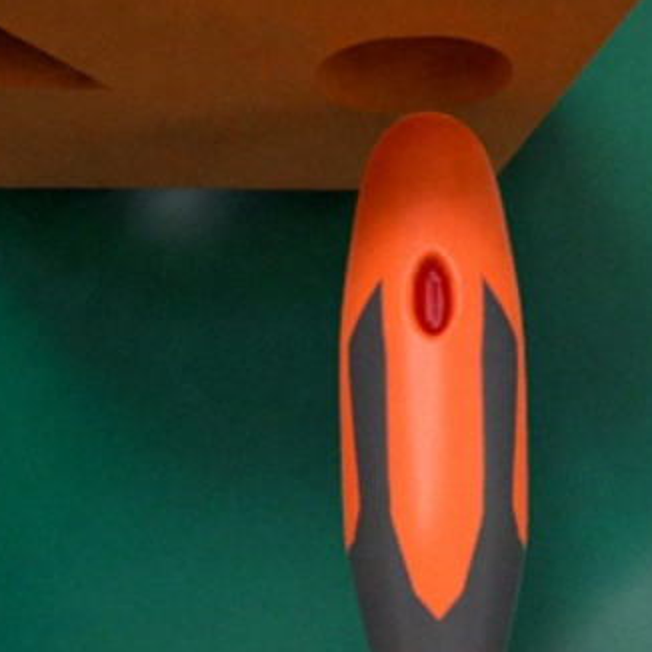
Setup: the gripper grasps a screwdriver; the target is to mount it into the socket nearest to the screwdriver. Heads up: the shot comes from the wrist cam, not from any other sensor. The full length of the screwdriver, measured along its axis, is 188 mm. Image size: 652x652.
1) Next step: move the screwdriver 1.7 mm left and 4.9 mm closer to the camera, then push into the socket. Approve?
Not yet. Swing the screwdriver's tail end 11 degrees farther from the camera, pivoting on its leading end. Then make that move, and push it straight in.
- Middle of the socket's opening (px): (412, 78)
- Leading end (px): (427, 120)
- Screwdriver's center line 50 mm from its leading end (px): (435, 467)
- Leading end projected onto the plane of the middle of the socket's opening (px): (425, 91)
